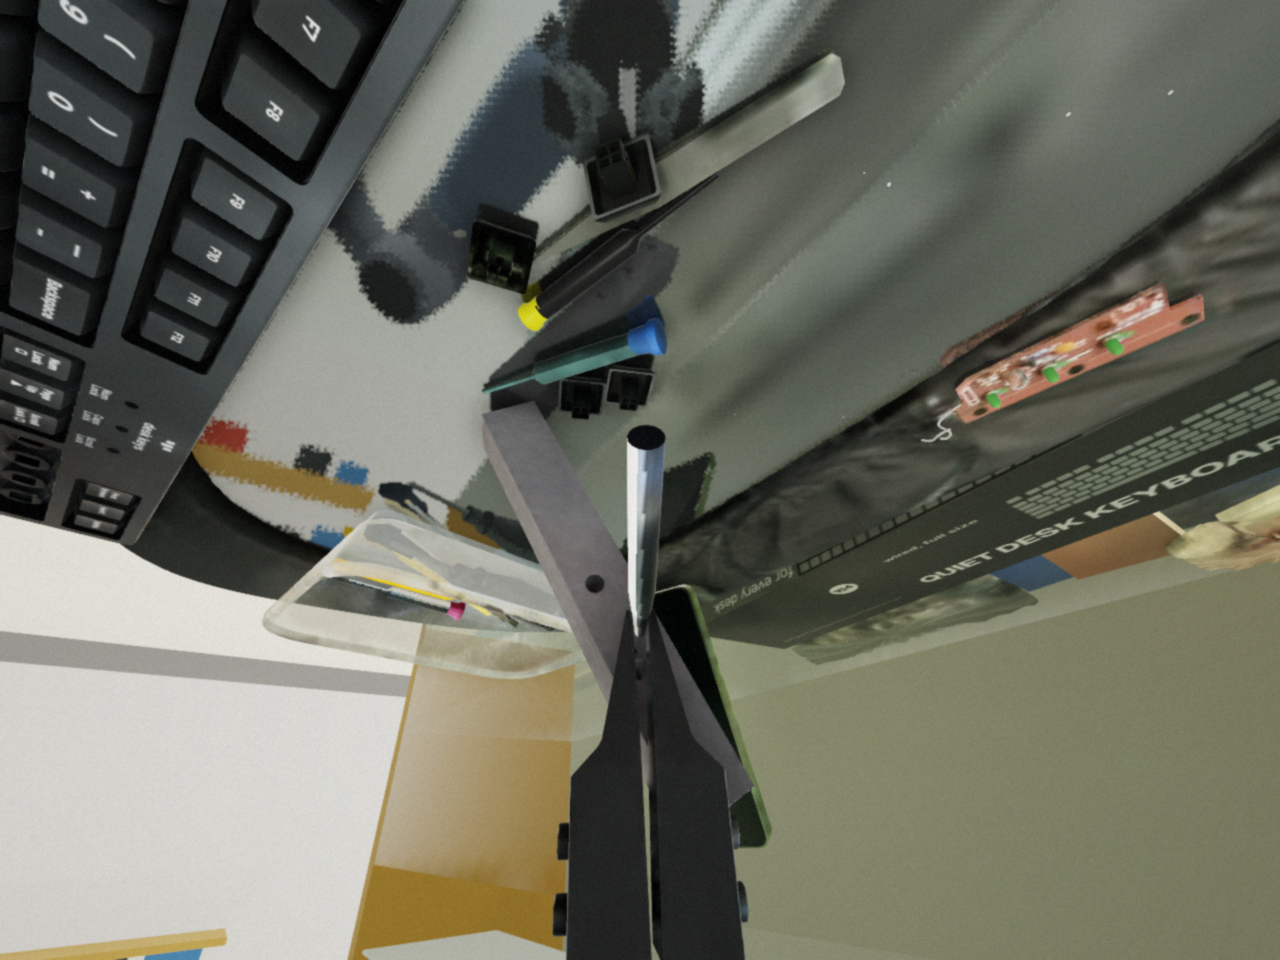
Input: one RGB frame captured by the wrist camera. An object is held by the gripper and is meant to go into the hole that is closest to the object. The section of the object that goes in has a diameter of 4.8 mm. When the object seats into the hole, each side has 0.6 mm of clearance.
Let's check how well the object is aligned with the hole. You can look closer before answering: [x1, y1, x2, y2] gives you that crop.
[550, 550, 720, 720]
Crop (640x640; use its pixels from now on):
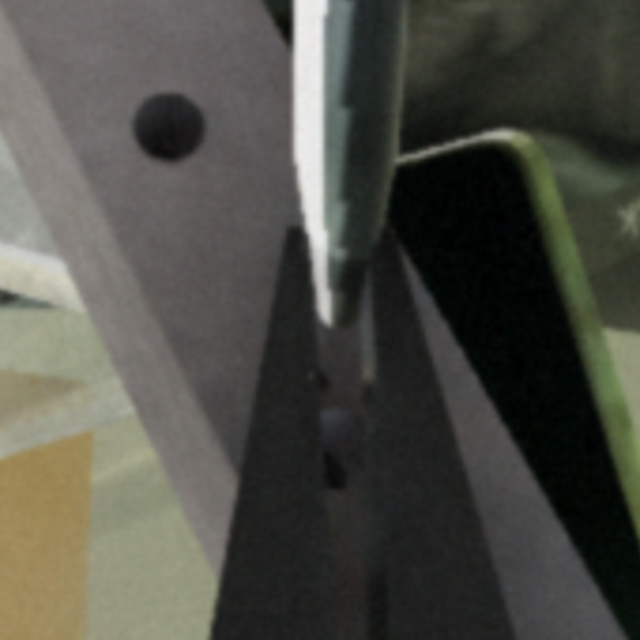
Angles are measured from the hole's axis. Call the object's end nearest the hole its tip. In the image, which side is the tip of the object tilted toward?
Right
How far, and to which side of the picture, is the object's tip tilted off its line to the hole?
11° to the right
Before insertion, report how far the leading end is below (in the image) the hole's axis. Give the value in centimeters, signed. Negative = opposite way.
-0.25
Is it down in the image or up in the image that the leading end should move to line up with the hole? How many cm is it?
down, 0.25 cm
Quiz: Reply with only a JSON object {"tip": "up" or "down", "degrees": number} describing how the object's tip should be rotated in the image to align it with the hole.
{"tip": "up", "degrees": 9}
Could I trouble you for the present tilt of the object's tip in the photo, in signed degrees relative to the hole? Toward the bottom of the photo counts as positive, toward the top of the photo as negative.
+9°
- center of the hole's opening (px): [339, 448]
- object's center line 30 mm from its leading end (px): [349, 40]
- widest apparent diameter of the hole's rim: 83 px
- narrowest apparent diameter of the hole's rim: 76 px
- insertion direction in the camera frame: [-0.20, 0.56, 0.80]
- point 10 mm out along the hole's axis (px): [368, 413]
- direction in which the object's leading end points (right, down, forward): [-0.01, 0.70, 0.71]
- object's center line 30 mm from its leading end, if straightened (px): [459, 127]
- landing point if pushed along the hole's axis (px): [274, 411]
